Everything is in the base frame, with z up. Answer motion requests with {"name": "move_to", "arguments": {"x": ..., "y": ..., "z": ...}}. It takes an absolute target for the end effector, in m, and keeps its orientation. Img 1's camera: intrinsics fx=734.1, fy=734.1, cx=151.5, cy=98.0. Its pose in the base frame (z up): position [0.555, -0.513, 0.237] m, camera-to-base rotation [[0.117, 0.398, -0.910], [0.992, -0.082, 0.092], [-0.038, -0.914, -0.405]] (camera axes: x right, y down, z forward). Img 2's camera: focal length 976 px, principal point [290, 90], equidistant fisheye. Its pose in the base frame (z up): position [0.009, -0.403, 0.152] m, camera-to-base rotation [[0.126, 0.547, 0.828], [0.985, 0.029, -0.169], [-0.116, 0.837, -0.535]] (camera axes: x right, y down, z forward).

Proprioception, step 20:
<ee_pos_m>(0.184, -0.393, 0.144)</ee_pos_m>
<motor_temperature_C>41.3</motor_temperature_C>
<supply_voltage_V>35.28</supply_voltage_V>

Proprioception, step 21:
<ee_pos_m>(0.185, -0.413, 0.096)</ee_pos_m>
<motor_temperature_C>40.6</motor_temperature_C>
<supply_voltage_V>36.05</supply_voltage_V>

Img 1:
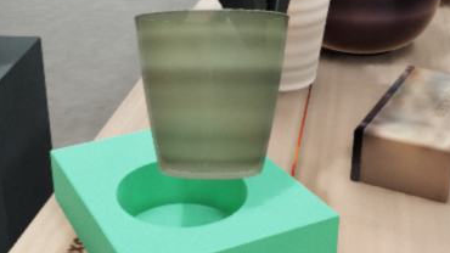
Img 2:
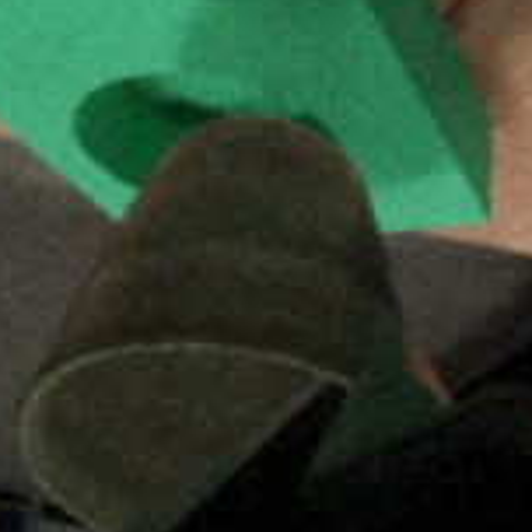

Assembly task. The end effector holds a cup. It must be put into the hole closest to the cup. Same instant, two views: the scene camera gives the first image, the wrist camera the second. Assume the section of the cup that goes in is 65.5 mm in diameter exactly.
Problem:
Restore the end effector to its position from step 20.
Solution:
{"name": "move_to", "arguments": {"x": 0.184, "y": -0.393, "z": 0.144}}

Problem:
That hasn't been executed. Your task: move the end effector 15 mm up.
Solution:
{"name": "move_to", "arguments": {"x": 0.185, "y": -0.413, "z": 0.111}}
